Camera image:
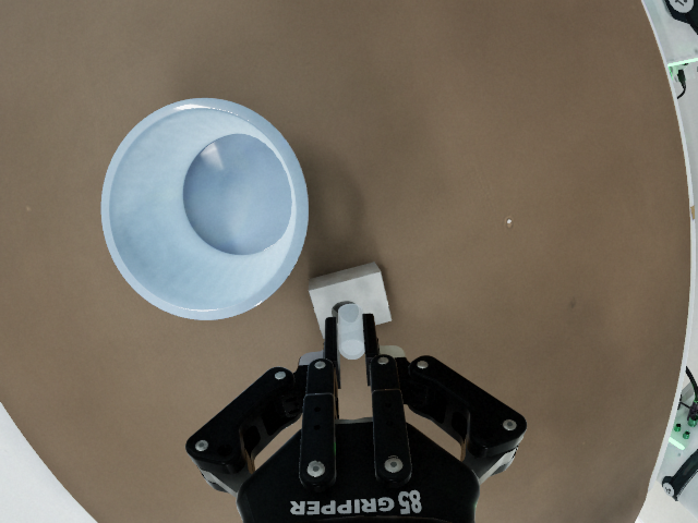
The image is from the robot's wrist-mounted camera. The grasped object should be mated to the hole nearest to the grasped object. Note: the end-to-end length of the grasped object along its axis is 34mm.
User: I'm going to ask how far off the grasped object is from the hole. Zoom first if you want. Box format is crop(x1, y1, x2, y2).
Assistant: crop(300, 270, 410, 380)
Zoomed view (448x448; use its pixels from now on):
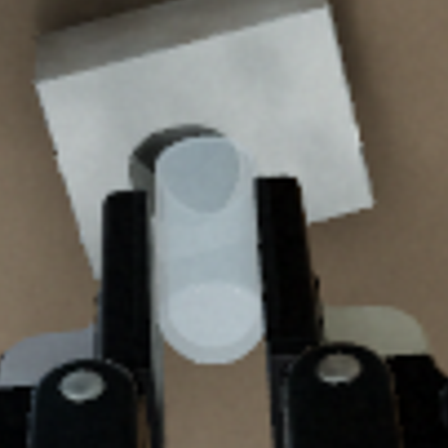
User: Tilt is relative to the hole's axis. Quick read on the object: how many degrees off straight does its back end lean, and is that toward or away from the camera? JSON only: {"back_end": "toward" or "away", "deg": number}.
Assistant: {"back_end": "away", "deg": 13}
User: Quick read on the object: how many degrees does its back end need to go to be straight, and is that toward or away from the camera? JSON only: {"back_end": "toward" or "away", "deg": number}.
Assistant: {"back_end": "toward", "deg": 13}
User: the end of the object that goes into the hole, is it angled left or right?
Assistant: right
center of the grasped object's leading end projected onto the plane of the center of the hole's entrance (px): [205, 168]
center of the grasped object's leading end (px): [207, 175]
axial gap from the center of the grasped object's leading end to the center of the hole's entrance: 3 mm
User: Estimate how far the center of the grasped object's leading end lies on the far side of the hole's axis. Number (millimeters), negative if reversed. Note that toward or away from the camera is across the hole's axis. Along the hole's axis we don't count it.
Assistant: 0
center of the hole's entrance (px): [184, 175]
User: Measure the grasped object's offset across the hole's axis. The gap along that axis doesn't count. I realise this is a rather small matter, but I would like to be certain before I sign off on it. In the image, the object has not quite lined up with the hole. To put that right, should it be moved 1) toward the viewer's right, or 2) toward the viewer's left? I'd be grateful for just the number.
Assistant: 2
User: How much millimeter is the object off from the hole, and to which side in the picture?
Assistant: 3 mm to the right
